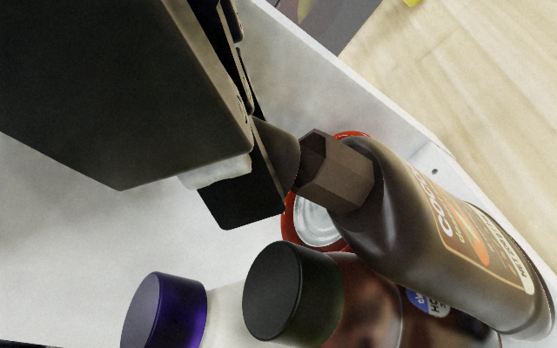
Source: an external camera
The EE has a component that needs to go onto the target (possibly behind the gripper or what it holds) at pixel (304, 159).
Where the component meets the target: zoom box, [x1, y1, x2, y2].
[210, 100, 360, 250]
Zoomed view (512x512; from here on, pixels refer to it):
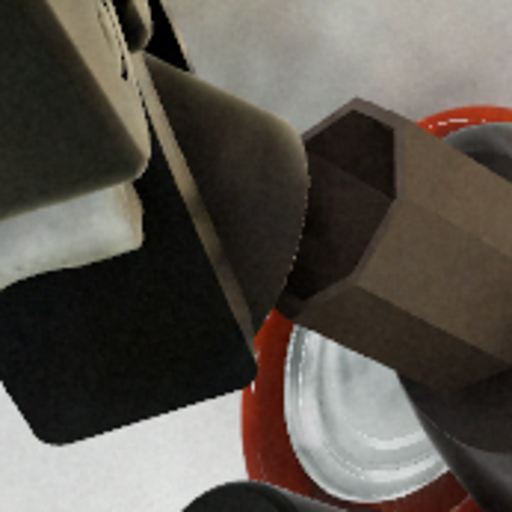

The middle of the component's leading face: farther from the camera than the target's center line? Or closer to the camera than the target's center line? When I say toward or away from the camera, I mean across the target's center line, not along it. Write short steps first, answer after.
Leading end at (224, 252), target at (323, 205)
Gap along the axis ≈ 6.1 mm
Pushed straight on, it lands at (268, 273)
Its miss has a component of 17.1 px farther from the camera
Scale that way ≈ 5.12 px/mm
Offset = 17.1 / 5.12 = 3.3 mm
So: Farther

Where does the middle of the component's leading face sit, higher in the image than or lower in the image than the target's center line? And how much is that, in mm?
9.0 mm lower

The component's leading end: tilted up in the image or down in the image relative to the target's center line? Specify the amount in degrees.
4° up

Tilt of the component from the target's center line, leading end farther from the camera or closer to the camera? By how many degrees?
4° closer

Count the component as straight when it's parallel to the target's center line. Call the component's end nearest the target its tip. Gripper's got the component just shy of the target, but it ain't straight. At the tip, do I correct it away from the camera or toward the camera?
Away
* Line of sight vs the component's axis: 65°
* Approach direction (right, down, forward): [0.78, 0.38, 0.51]
